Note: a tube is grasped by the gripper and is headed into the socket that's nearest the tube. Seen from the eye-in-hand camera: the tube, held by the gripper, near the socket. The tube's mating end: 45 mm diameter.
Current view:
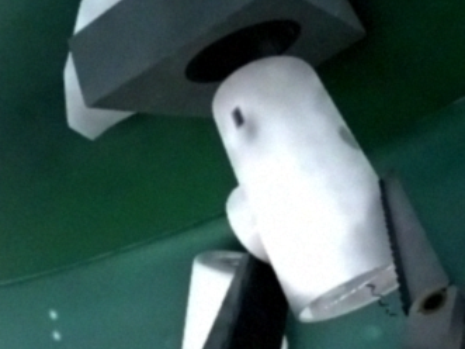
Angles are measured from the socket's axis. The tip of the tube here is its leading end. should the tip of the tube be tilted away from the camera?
no
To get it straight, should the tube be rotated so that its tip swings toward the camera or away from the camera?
Toward the camera
